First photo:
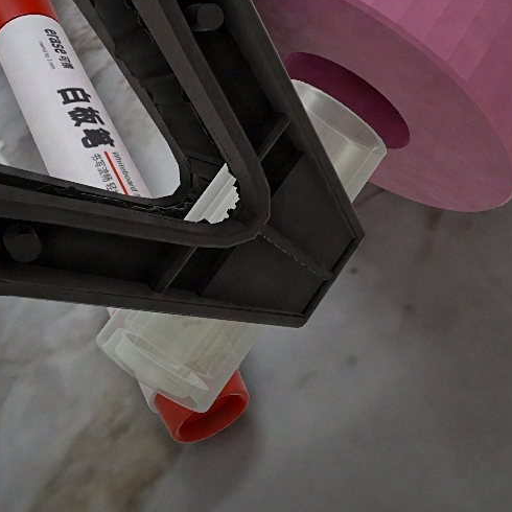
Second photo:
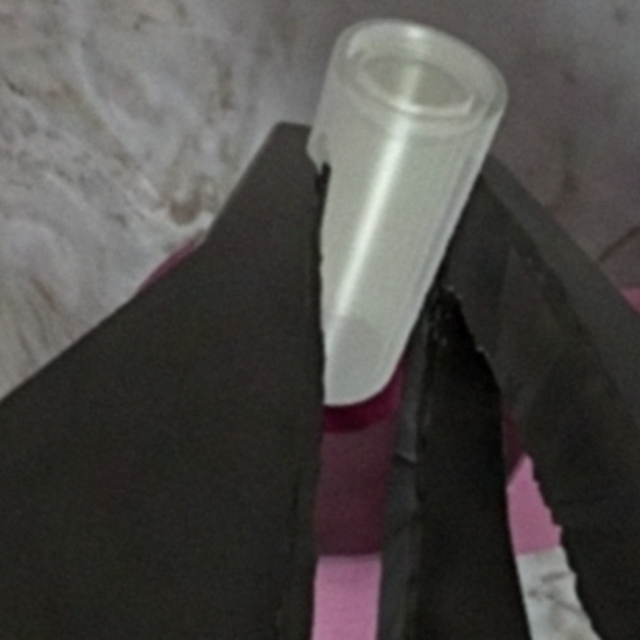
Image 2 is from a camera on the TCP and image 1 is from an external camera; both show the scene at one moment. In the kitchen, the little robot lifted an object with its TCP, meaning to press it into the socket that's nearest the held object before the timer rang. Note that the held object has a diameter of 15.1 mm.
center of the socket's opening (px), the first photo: (345, 102)
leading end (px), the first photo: (336, 117)
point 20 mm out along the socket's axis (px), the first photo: (253, 235)
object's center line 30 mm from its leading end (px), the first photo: (185, 326)
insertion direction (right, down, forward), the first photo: [0.50, -0.78, 0.37]
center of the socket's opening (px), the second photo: (327, 360)
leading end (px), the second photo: (326, 347)
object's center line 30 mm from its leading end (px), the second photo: (400, 128)
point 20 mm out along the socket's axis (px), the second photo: (346, 231)
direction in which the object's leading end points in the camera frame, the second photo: [-0.15, 0.69, 0.71]
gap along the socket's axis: 2.3 mm
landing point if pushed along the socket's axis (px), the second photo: (324, 360)
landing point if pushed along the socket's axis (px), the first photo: (346, 102)
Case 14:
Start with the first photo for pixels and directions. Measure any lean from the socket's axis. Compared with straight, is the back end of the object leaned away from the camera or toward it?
Away from the camera
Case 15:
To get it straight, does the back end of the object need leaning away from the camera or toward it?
Toward the camera
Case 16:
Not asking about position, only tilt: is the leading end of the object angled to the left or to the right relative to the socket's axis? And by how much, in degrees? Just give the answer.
right, 1 deg
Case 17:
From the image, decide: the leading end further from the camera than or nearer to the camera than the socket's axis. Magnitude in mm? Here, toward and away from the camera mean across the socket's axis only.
nearer, 0.3 mm
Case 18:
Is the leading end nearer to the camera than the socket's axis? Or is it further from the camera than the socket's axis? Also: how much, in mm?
nearer, 0.3 mm
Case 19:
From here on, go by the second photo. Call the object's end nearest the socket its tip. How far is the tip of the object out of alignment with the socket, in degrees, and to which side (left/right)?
7 degrees, left
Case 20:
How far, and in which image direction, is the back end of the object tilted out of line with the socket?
7° to the right
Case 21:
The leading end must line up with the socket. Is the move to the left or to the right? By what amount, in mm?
right, 0.4 mm
